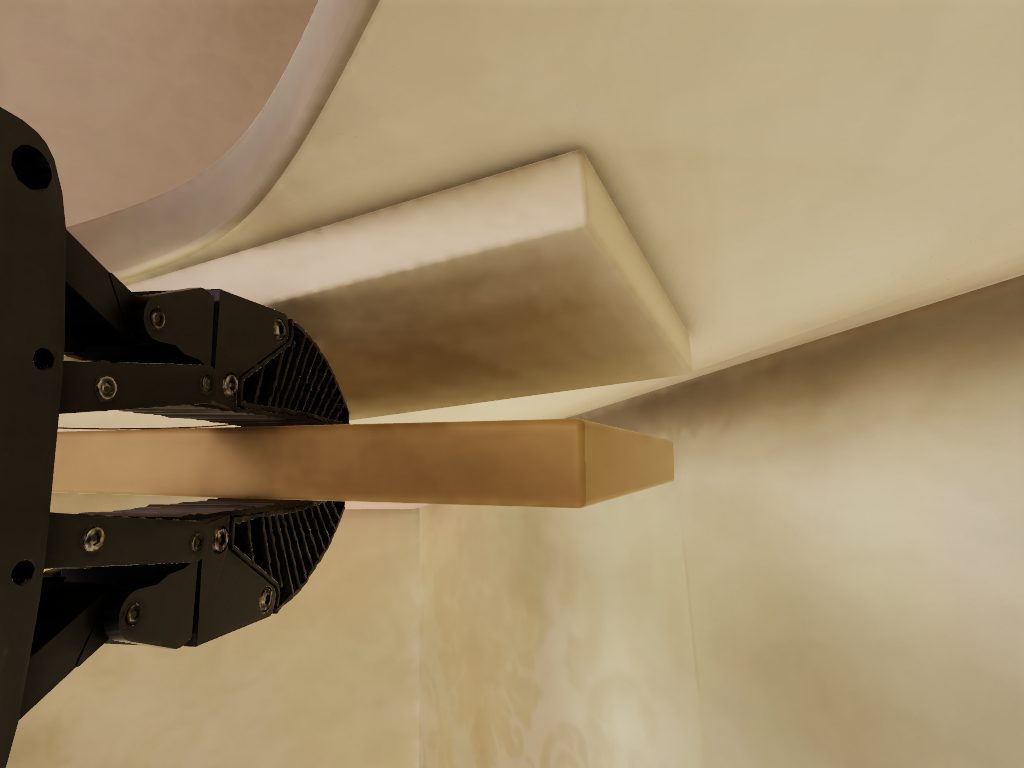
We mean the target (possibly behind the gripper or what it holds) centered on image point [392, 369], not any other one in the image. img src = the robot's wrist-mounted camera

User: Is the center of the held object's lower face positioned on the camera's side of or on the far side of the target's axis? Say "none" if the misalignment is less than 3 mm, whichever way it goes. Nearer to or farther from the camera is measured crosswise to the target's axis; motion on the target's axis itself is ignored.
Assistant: camera's side
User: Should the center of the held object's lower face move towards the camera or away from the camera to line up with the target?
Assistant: away
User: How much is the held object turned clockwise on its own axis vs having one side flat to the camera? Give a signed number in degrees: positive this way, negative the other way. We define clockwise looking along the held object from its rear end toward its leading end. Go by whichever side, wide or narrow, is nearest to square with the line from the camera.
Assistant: -34
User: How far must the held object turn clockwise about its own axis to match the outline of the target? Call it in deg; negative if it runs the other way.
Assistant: -3
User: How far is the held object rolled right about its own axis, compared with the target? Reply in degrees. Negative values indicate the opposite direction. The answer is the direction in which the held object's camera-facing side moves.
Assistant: 3
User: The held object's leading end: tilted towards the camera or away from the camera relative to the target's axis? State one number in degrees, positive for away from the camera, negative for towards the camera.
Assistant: -7
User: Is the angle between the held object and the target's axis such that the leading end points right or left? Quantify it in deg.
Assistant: right, 1°
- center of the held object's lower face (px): (371, 437)
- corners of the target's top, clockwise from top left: (22, 364), (588, 222), (694, 374), (318, 425)
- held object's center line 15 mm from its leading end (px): (369, 477)
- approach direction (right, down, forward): [-0.04, -0.97, 0.24]
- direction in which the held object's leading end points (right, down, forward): [0.00, -0.99, 0.12]
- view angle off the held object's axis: 88°
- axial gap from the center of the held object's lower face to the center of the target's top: 29.0 mm
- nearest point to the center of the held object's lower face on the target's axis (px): (392, 440)
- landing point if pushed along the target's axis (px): (372, 363)
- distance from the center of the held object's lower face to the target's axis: 11.9 mm
